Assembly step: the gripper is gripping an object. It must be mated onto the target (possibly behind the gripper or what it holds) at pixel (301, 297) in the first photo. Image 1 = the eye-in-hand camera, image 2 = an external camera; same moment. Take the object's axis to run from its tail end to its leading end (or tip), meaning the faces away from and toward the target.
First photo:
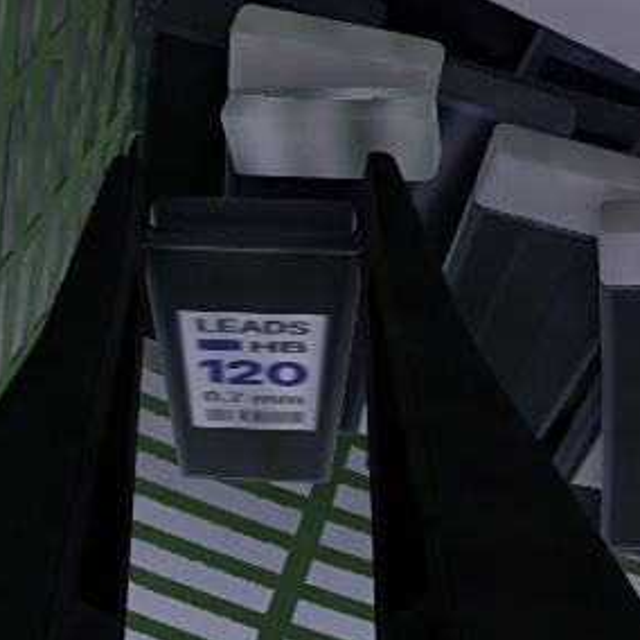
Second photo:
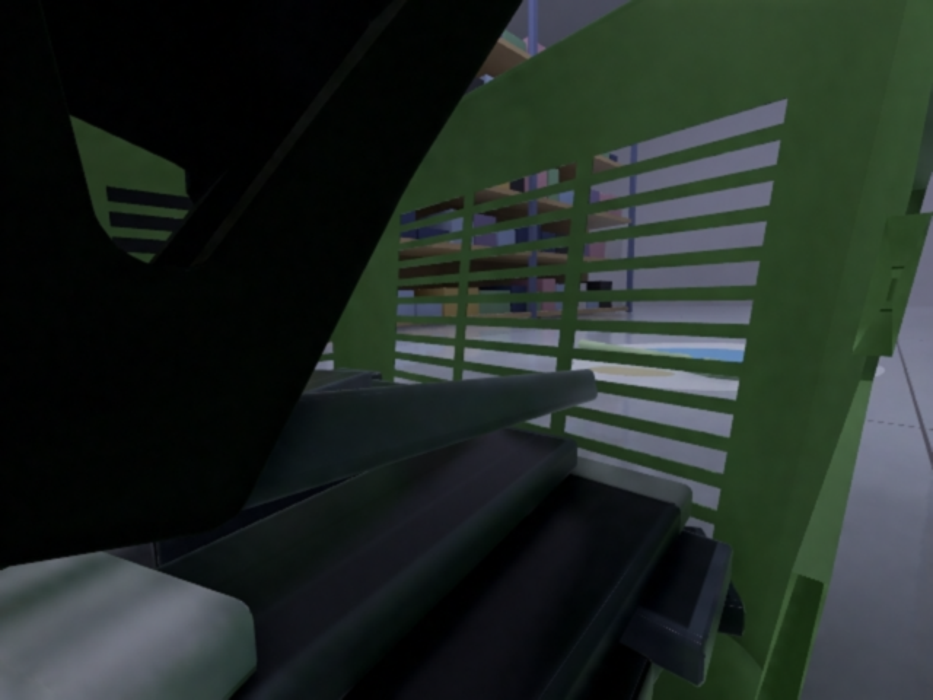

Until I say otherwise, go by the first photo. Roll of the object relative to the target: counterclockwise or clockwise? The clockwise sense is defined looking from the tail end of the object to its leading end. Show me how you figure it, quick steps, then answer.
Across its leading end, its midline runs from (167, 343) to (345, 349)
Matched to the target, that would run from (166, 342) to (345, 351)
So it's rolled about 2° counterclockwise
So: Counterclockwise

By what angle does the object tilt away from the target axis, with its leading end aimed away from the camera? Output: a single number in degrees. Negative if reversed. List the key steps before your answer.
If it were straight, the object would be seen about 55° from end-on
It's seen about 61° from end-on
Its tail end leans 61 - 55 = 6° away from the camera, so its leading end points toward the camera
So: -6

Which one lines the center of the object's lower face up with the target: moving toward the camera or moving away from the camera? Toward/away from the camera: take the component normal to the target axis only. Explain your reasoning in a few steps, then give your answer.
The first photo: leading end at (256, 347), target at (301, 297)
The second photo: leading end at (439, 432), target at (413, 491)
Let g be the gap along the axis, d the offset away from the first photo's camera, and s the offset to the right in the first photo
s ≈ -5.0 mm
In the first photo it looks 11.0 mm out along the axis: 0.79 g + 0.61 d + 0.01 s = 11.0
In the second photo it looks 5.0 mm across the axis (right is positive): 0.78 d - 0.62 s = 5.0
Solving: g = 12.1 mm, d = 2.4 mm
So: Toward

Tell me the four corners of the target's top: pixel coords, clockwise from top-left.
(224, 98), (427, 141), (356, 440), (212, 403)

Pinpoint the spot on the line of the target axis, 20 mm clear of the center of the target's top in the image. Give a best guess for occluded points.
(273, 384)

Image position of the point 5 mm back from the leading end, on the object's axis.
(254, 372)

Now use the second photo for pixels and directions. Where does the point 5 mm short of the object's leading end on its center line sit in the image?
(435, 404)

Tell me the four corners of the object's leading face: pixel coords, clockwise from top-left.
(57, 509), (492, 411), (599, 399), (184, 534)

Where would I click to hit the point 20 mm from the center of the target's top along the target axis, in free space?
(409, 387)

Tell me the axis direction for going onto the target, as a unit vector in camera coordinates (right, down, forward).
[0.02, 0.99, 0.13]

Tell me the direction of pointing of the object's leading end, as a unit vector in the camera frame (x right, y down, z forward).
[0.14, 0.98, -0.11]

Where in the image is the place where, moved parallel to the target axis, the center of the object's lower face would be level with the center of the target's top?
(440, 495)

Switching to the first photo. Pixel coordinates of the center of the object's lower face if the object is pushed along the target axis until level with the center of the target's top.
(273, 297)

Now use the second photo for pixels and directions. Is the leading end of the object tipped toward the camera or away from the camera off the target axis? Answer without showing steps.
Toward

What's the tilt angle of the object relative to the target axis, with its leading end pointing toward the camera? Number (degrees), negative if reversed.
14
